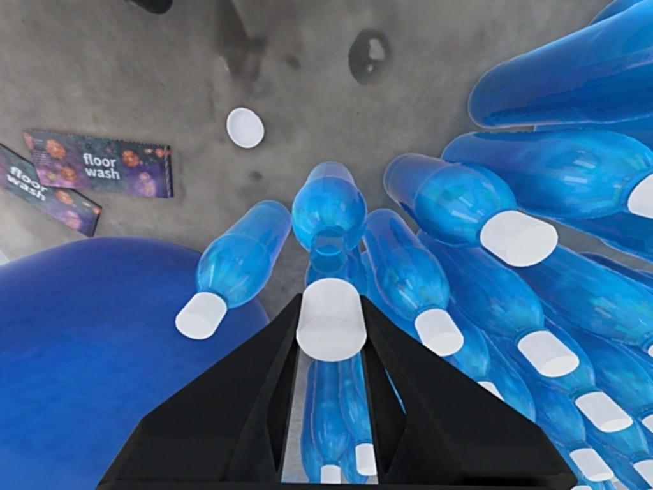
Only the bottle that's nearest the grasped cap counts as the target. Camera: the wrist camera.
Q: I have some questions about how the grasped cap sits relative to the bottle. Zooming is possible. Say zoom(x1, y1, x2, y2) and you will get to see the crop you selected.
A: zoom(240, 210, 380, 350)
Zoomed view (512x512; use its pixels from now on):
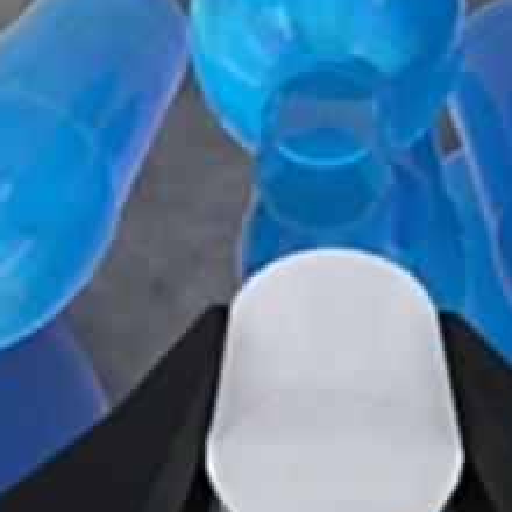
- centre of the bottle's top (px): x=322, y=180
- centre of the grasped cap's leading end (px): x=332, y=334
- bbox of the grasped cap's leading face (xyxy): [227, 248, 438, 410]
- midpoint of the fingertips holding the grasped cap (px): x=331, y=340
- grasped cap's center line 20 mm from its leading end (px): x=333, y=448
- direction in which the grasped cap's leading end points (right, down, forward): [0.01, -0.46, 0.89]
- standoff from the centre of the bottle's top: 34.1 mm
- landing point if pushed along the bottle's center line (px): x=333, y=206
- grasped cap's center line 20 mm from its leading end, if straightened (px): x=331, y=448
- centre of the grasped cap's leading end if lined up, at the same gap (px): x=318, y=304
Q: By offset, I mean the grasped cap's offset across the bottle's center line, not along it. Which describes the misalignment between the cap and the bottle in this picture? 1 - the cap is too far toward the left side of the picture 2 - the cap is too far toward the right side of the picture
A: 2
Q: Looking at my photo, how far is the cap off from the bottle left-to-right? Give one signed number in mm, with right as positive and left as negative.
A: +2.0 mm
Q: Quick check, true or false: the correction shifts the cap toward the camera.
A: True
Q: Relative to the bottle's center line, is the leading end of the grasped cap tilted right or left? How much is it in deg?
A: left, 1 deg
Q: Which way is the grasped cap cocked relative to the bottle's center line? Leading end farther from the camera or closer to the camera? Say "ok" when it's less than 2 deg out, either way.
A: ok
